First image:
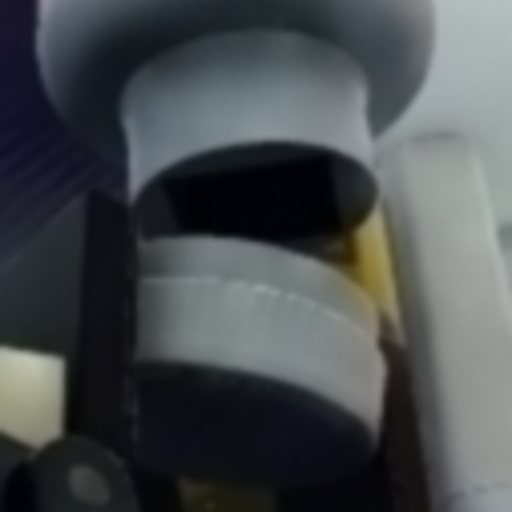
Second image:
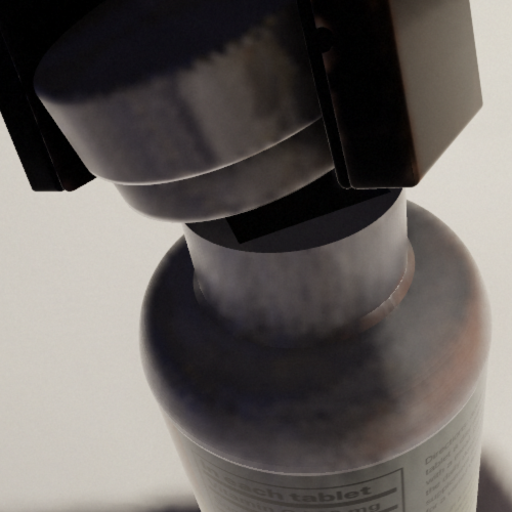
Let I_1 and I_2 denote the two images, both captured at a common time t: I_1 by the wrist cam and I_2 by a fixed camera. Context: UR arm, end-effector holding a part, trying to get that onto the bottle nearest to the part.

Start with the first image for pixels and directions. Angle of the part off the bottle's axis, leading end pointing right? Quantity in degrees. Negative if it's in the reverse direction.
13
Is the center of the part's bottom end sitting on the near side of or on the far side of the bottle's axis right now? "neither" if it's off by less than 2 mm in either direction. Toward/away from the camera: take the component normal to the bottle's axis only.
Far side
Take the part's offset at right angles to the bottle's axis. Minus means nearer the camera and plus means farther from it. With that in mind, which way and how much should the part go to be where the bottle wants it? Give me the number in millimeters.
-4 mm
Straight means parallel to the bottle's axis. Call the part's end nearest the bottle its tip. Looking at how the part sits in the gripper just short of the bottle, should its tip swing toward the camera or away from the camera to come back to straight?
Its tip should swing 3° toward the camera.
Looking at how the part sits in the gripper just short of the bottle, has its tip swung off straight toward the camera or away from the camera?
Its tip has swung 3° away from the camera.
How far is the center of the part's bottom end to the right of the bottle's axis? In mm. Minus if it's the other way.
-4
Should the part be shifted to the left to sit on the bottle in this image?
No
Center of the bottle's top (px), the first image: [255, 208]
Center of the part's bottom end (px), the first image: [234, 312]
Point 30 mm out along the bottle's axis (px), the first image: [279, 426]
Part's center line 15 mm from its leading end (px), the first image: [216, 418]
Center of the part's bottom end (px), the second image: [252, 120]
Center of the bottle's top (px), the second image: [287, 176]
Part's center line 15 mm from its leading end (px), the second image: [198, 8]
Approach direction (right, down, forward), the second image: [0.17, 0.79, 0.58]
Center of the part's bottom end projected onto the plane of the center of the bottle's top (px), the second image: [267, 201]
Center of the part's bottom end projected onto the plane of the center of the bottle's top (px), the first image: [226, 227]
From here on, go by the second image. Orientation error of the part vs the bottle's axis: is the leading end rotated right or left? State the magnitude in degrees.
Right, 14 degrees
